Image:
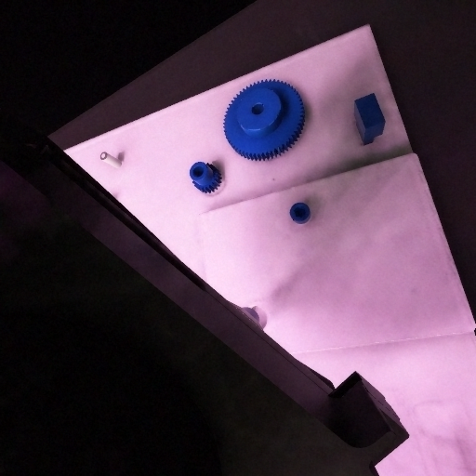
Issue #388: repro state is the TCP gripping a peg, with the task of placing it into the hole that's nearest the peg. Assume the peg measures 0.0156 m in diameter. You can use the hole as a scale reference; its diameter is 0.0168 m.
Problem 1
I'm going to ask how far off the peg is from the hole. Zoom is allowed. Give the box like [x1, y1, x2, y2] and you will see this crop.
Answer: [200, 260, 300, 360]
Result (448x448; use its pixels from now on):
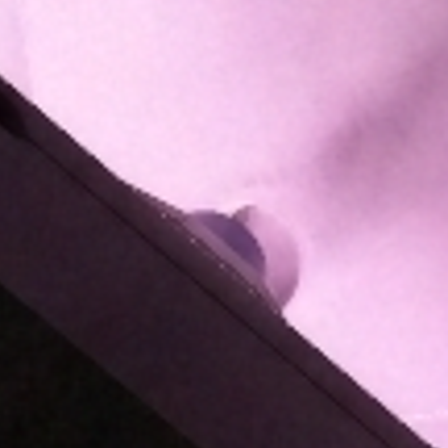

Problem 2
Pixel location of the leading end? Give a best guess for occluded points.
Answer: (207, 270)

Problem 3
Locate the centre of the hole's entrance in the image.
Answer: (244, 262)

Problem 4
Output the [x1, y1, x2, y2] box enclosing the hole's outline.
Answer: [190, 203, 299, 322]

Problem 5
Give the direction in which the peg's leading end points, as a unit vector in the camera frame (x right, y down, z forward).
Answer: [0.20, 0.00, 0.98]

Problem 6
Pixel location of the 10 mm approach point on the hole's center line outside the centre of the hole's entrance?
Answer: (224, 268)

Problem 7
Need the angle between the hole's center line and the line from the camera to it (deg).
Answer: 17

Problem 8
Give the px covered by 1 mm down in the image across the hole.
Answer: 7.1

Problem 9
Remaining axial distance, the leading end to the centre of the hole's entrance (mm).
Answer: 27 mm

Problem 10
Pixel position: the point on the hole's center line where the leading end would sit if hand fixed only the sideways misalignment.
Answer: (185, 279)

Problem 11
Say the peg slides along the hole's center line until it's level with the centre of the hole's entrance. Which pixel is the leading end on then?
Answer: (264, 254)

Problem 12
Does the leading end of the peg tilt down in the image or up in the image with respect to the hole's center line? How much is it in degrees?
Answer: Unclear from this view: probably between 16 deg up and 16 deg down. A closer look or another angle would help.

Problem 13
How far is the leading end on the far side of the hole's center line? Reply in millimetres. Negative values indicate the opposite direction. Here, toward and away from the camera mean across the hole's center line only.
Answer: -3

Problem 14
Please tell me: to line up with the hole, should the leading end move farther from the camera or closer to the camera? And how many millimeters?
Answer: 3 mm farther

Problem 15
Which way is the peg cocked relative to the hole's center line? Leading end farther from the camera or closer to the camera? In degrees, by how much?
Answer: Unclear from this view: somewhere between 1 deg closer and 31 deg farther. A closer look or another angle would help.
